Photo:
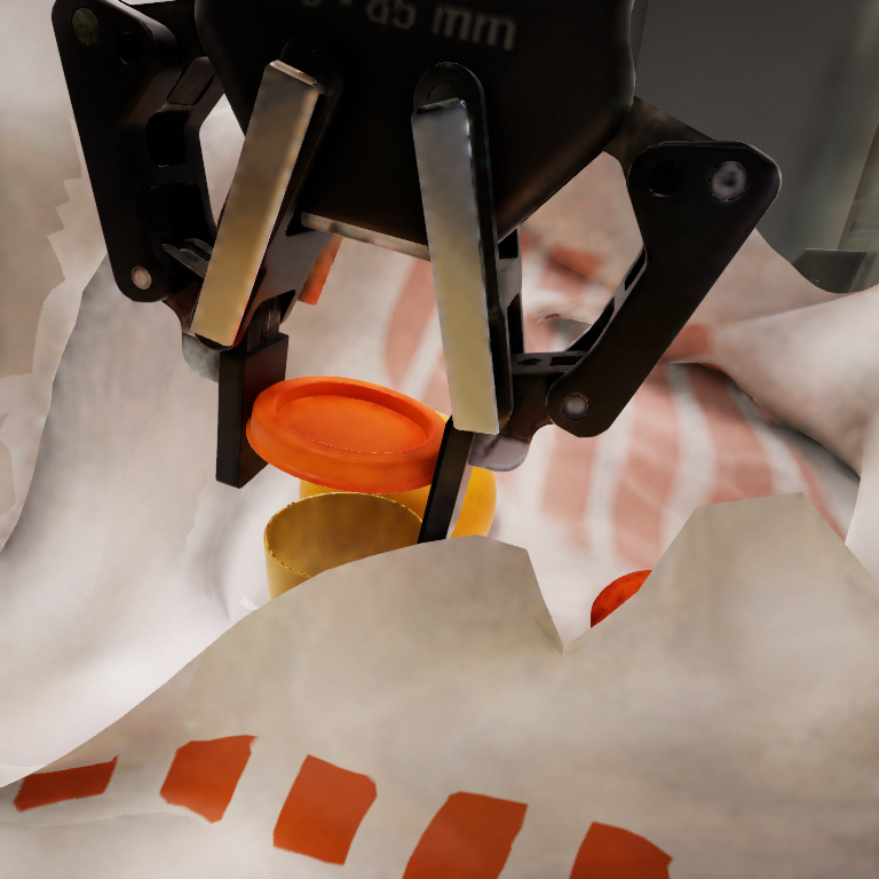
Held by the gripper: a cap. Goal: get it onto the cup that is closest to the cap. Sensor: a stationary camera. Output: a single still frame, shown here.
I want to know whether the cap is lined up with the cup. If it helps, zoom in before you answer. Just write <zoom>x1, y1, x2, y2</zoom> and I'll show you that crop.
<zoom>220, 340, 520, 640</zoom>
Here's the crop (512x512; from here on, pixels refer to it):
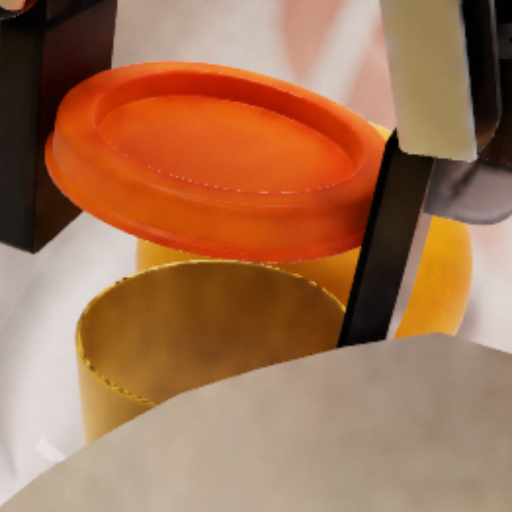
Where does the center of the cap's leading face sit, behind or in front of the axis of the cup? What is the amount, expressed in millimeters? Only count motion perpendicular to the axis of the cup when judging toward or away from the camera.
0.8 mm in front
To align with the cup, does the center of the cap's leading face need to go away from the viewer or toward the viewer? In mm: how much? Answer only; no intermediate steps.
0.8 mm away
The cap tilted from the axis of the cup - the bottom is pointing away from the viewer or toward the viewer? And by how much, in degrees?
2° away
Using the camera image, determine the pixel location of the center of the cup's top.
(219, 326)
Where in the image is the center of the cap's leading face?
(224, 172)
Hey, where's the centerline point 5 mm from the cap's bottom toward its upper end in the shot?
(229, 142)
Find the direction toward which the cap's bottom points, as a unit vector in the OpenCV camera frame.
[-0.19, 0.89, 0.41]
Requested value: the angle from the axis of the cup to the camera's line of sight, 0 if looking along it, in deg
57
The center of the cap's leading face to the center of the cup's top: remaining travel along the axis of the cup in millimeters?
28.1 mm
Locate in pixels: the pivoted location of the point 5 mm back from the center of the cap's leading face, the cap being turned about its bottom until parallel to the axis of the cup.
(225, 141)
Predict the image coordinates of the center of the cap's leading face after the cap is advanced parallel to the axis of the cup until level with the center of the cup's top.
(222, 329)
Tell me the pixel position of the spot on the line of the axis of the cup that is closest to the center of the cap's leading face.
(221, 170)
